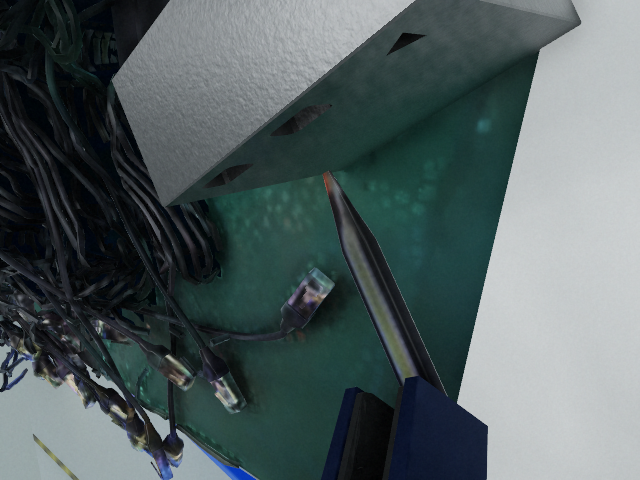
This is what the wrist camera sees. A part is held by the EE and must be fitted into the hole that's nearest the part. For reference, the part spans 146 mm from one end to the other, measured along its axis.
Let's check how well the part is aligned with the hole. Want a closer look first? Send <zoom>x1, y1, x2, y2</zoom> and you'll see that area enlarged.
<zoom>200, 80, 450, 330</zoom>
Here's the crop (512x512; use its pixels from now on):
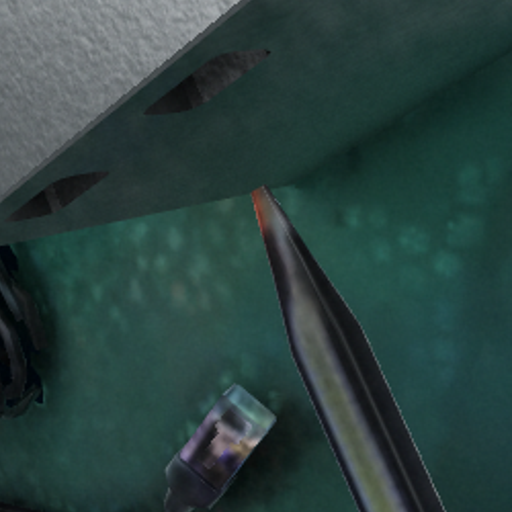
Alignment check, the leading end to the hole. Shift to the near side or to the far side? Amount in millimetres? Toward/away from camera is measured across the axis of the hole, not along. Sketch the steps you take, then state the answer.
Leading end at [258, 188], hole at [206, 83]
Gap along the axis ≈ 12.6 mm
Pushed straight in, it lands at [219, 96]
Its miss has a component of 16.8 px to the far side
Scale that way ≈ 2.28 px/mm
Offset = 16.8 / 2.28 = 7.4 mm
Answer: Near side, 7.4 mm
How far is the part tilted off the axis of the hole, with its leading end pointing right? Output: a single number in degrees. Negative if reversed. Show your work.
Leading end at [258, 188]
30 mm back along its center line: [357, 411]
If it were straight, that would be at [354, 413]
The difference has a component of 3.4 px right
At about 8.22 px/mm, that's 3.4 / 8.22 = 0.4 mm
Its back end leans asin(0.4 / 30) = 1° that way, so its leading end points left
Answer: -1
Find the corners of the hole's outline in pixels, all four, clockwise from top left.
[135, 117], [219, 52], [278, 48], [194, 110]
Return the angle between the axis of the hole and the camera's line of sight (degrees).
74 deg
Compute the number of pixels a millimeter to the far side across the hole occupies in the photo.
2.4
